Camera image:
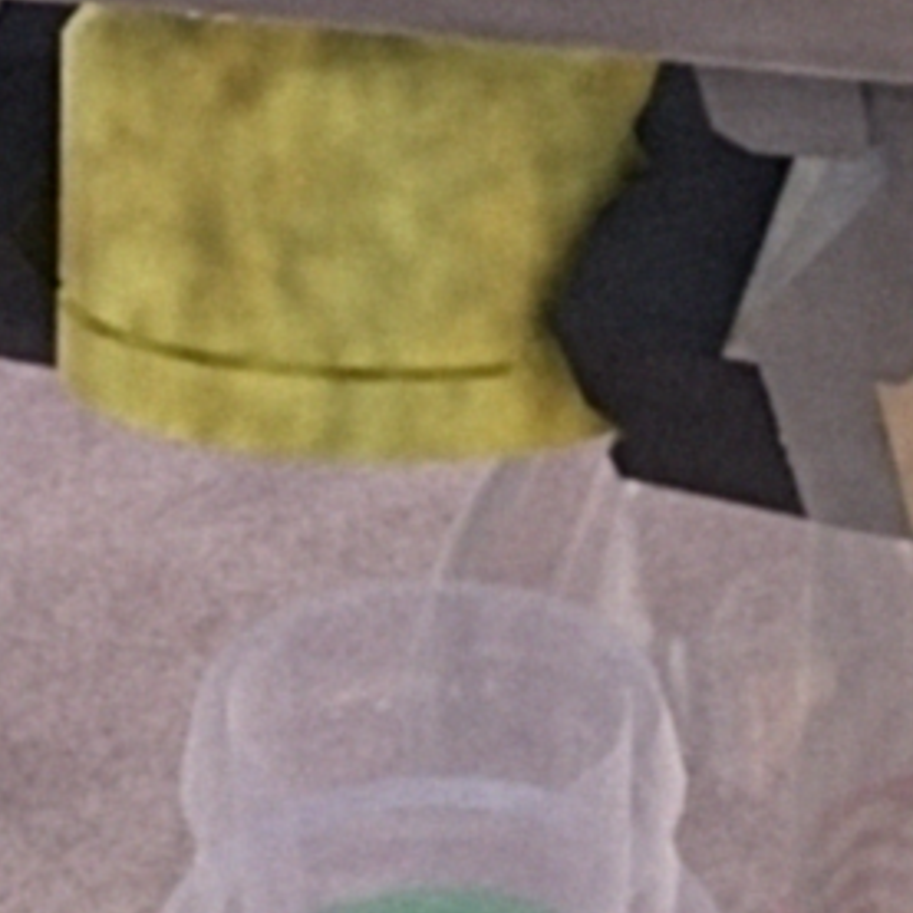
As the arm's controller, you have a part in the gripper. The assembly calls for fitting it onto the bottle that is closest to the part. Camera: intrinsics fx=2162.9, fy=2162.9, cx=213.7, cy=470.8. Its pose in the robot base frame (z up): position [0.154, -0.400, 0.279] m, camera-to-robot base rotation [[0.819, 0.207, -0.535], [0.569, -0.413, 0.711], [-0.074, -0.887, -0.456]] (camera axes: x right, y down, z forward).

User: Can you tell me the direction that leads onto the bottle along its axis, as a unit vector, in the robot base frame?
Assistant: [0.00, 0.00, -1.00]
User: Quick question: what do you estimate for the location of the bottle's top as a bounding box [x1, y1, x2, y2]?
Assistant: [191, 578, 665, 840]
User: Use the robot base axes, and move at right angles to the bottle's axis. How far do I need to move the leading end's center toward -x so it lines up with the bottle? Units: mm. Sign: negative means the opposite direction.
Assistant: -5.2
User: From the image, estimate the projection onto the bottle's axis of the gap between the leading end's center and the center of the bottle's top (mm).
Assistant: 17.2
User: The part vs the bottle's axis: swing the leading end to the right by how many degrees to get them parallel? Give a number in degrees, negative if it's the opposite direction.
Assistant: 5
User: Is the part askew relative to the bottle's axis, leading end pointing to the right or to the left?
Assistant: left
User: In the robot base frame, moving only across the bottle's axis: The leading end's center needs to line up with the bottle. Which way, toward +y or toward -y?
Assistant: -y
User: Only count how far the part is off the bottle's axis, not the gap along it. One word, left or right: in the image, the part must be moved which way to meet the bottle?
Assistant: right
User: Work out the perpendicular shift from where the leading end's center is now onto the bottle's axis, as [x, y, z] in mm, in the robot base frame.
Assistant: [5.2, -2.7, 0.0]
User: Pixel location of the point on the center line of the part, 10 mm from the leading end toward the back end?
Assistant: (363, 179)
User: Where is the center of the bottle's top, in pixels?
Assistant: (426, 696)
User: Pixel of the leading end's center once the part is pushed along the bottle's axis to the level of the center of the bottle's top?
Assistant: (369, 648)
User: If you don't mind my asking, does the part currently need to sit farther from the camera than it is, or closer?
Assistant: closer
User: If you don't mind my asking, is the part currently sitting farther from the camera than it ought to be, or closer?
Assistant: farther
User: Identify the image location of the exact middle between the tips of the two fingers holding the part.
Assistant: (438, 339)
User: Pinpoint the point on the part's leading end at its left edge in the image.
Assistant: (61, 358)
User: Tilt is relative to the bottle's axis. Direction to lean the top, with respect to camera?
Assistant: Toward the camera.
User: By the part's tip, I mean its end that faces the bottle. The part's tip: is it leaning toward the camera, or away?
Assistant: toward
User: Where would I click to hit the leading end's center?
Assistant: (355, 368)
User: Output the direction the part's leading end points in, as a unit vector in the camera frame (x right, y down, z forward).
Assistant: [-0.02, 0.95, 0.32]
